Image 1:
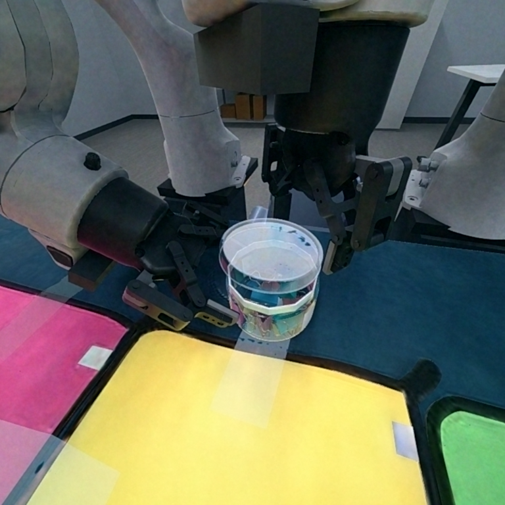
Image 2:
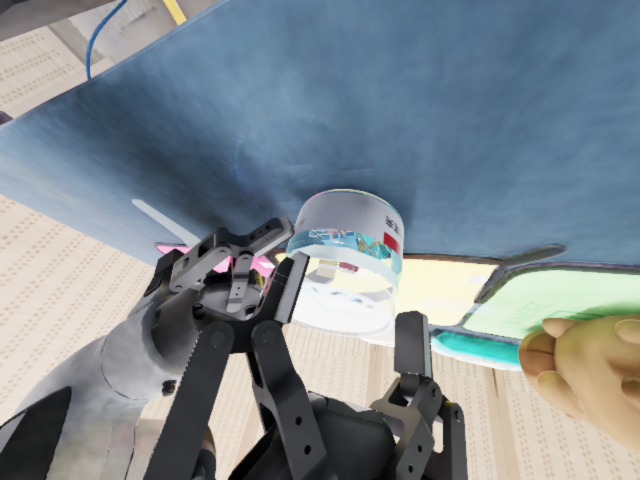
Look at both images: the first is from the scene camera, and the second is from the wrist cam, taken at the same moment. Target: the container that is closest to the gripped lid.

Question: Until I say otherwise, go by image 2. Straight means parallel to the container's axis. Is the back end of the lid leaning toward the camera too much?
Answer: Yes

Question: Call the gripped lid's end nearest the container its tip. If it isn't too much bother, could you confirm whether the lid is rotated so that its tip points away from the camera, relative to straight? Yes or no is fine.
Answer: Yes

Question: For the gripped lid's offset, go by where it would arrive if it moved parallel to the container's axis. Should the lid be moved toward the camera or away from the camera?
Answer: away from the camera

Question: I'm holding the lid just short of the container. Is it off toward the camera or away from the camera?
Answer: It's off toward the camera.

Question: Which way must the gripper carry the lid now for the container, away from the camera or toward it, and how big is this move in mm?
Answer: Away from the camera, 4.3 mm.

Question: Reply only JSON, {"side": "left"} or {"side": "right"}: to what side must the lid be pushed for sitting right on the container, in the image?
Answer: {"side": "right"}

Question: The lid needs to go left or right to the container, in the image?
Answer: Right

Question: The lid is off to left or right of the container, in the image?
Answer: Left

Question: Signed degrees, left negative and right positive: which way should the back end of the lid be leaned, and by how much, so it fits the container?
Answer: -2°

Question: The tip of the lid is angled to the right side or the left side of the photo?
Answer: It is angled to the left side.
